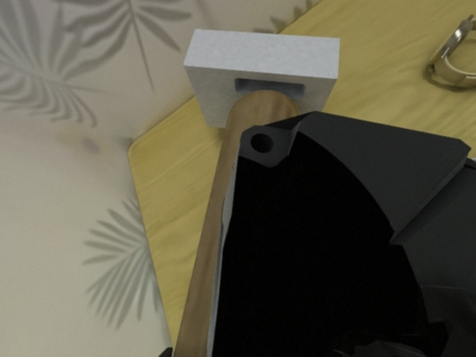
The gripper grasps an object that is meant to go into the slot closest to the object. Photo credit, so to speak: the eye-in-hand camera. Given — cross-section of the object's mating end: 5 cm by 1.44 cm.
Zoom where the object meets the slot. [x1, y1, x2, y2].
[220, 30, 350, 160]
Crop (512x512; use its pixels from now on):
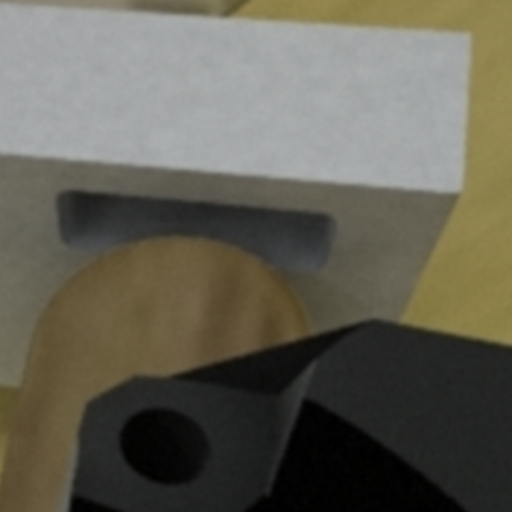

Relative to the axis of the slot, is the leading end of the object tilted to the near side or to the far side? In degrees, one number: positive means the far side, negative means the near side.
0

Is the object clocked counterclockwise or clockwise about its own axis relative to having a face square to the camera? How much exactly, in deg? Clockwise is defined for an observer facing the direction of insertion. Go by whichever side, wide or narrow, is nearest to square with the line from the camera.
Counterclockwise, 6 degrees

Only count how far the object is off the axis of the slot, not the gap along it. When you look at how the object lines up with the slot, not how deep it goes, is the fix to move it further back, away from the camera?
No

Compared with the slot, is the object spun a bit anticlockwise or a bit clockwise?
anticlockwise

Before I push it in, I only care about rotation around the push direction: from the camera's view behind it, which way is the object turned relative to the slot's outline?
Counterclockwise

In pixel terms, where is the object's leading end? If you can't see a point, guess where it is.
(188, 256)

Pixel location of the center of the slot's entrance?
(192, 232)

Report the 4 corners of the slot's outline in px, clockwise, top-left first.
(54, 188), (341, 214), (323, 273), (61, 247)

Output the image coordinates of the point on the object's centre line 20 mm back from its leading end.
(172, 346)

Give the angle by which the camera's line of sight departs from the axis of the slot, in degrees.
49 degrees

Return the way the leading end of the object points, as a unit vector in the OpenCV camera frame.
[0.18, -0.94, 0.30]

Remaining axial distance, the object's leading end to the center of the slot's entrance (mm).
2.3 mm

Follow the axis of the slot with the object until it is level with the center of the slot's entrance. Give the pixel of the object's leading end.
(189, 246)

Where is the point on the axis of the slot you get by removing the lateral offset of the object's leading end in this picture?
(190, 242)

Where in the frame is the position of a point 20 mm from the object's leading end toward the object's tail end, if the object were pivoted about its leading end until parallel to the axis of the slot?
(172, 346)
